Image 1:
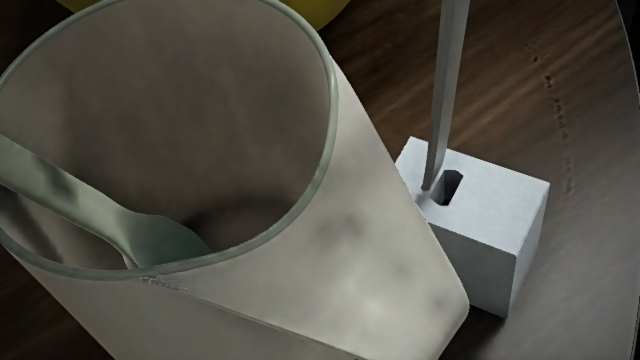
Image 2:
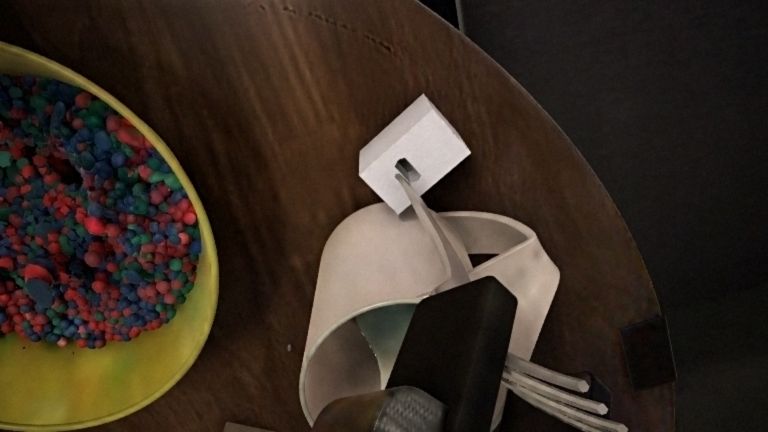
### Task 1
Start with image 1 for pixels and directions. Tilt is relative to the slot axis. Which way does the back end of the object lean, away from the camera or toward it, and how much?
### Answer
Toward the camera, 3.8 degrees.
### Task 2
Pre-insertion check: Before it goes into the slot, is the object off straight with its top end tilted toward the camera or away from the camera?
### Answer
Its top end is tilted 3.8° toward the camera.
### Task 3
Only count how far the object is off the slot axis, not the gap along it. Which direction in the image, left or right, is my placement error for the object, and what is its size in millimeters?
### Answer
Left, 4.2 mm
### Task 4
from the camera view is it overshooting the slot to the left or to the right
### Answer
to the left
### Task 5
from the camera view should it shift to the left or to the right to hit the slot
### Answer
to the right
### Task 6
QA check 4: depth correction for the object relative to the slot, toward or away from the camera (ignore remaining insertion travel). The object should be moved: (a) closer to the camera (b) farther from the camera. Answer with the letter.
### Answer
a
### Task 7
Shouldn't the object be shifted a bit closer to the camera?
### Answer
Yes
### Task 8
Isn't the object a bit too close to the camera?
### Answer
No
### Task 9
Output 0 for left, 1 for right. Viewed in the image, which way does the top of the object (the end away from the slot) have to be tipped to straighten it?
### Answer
0
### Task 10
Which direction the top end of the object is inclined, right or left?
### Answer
It is inclined to the right.
